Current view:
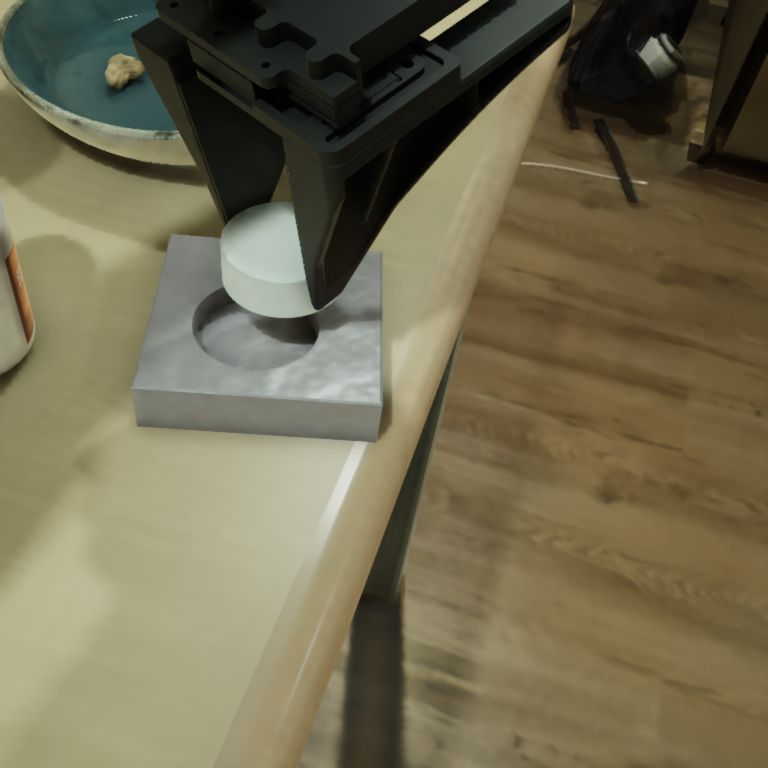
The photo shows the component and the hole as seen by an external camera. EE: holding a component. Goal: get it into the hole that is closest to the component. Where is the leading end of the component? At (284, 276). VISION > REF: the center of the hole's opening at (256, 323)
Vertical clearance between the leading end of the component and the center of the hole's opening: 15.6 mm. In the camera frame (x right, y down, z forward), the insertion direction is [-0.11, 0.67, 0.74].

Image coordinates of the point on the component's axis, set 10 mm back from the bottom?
(284, 254)

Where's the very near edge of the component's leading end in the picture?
(283, 318)

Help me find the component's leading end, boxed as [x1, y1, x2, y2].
[222, 237, 344, 318]

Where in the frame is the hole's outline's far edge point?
(257, 281)

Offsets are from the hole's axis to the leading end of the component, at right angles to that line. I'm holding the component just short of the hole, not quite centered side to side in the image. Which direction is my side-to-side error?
Rightward.

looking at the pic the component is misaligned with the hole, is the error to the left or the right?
to the right

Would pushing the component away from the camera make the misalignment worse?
Yes

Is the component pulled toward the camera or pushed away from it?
pushed

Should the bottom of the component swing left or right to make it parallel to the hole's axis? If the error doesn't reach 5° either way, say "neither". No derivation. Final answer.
neither
